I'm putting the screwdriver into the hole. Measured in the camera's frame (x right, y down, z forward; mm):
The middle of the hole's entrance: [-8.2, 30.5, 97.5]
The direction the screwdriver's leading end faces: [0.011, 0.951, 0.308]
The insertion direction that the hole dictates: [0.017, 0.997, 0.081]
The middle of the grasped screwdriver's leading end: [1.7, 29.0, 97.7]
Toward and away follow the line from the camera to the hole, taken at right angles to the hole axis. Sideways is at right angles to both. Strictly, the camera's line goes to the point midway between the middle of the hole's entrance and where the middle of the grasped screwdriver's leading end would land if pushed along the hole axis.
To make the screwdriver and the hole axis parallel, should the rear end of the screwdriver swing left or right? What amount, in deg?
0°
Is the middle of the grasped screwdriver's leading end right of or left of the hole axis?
Right
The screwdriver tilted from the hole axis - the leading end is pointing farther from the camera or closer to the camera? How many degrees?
13° farther
